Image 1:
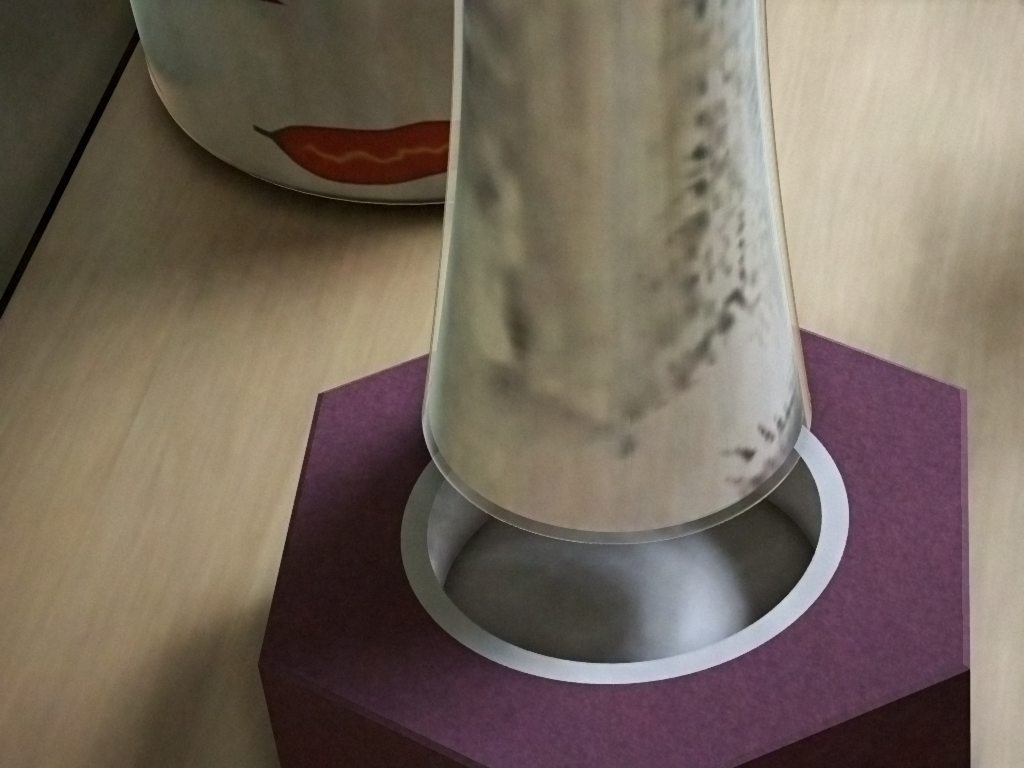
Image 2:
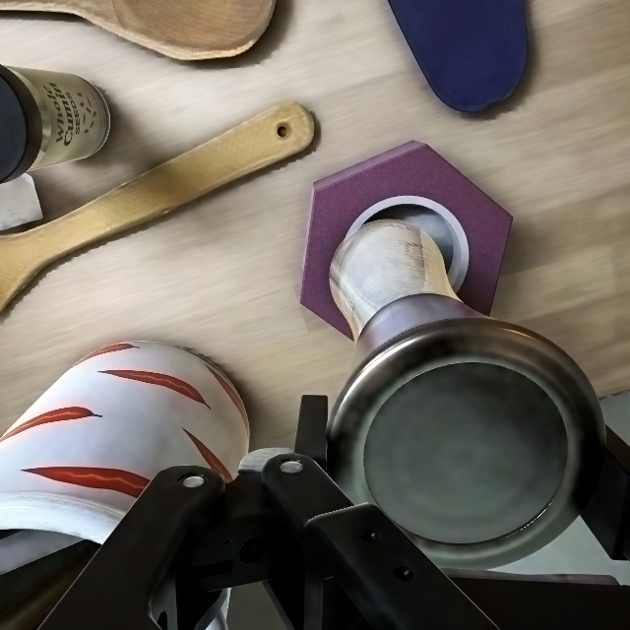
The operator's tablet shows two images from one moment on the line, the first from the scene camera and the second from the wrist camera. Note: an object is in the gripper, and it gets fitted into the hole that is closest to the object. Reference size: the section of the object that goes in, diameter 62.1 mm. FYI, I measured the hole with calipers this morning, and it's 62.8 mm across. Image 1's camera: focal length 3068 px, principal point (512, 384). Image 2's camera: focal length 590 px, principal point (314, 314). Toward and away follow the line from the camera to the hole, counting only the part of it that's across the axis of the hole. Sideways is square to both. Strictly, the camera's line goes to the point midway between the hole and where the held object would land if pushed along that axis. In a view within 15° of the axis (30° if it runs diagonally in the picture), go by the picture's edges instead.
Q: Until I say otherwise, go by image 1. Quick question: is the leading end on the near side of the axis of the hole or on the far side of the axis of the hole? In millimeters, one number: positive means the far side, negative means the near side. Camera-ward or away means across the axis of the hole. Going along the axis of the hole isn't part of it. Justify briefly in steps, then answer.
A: Image 1: leading end at (616, 415), hole at (623, 520)
Image 2: leading end at (386, 276), hole at (404, 261)
Let g be the gap along the axis, d the offset away from image 1's camera, and s the offset to the right in image 1
s ≈ 0.6 mm
In image 1 it looks 16.6 mm out along the axis: 0.72 g + 0.69 d = 16.6
In image 2 it looks -12.5 mm across the axis (right is positive): -1.0 d + 0.08 s = -12.5
Solving: g = 11.0 mm, d = 12.5 mm
Answer: 12.5

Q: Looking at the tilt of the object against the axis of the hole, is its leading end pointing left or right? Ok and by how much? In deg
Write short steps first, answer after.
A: Leading end at (616, 415)
50 mm back along its center line: (611, 162)
If it were straight, that would be at (590, 167)
The difference has a component of 21.9 px right
At about 6.71 px/mm, that's 21.9 / 6.71 = 3.3 mm
Its tail end leans asin(3.3 / 50) = 4° that way, so its leading end points left
Answer: 4° left

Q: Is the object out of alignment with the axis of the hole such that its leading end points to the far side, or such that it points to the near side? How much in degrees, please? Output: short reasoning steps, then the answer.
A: If it were straight, the object would be seen about 48° from end-on
It's seen about 49° from end-on
Its tail end leans 49 - 48 = 1° to the far side, so its leading end points to the near side
Answer: 1° to the near side

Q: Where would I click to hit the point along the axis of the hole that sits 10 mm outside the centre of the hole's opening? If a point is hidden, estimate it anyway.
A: (618, 474)

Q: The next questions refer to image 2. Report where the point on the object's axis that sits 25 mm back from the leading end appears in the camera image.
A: (391, 288)

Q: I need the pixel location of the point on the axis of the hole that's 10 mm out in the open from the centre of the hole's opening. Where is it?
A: (407, 265)

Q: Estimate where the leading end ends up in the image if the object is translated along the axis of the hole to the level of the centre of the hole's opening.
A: (384, 271)

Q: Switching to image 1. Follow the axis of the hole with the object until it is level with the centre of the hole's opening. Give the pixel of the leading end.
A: (621, 466)
